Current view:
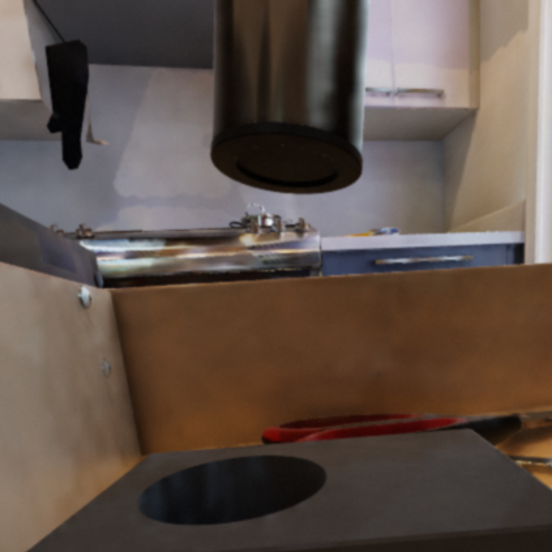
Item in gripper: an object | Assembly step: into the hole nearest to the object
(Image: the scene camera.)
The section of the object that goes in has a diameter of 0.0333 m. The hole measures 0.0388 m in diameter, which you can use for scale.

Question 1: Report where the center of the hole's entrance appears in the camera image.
(235, 483)
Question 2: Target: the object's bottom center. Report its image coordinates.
(287, 168)
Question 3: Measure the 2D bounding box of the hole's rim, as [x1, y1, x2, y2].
[137, 455, 326, 525]
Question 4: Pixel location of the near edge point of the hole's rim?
(229, 522)
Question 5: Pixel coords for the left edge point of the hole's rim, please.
(139, 495)
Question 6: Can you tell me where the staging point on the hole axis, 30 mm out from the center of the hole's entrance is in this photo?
(217, 340)
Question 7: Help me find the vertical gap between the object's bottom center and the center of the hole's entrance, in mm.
65.7 mm
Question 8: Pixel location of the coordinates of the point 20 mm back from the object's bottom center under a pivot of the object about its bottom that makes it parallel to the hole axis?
(278, 66)
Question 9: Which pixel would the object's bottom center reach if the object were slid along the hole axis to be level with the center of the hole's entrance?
(312, 451)
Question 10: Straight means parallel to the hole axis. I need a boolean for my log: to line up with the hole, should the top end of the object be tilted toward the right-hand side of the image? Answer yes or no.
no
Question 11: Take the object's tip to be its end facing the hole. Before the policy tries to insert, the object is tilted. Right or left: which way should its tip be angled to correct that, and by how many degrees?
Right, 7.6 degrees
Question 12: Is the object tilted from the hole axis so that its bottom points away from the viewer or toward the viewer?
Toward
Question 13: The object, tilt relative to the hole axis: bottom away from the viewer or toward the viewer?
Toward
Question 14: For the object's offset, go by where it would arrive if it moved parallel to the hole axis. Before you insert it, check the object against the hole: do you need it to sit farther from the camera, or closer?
Closer
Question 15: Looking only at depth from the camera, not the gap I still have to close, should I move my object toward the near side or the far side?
Toward the near side.
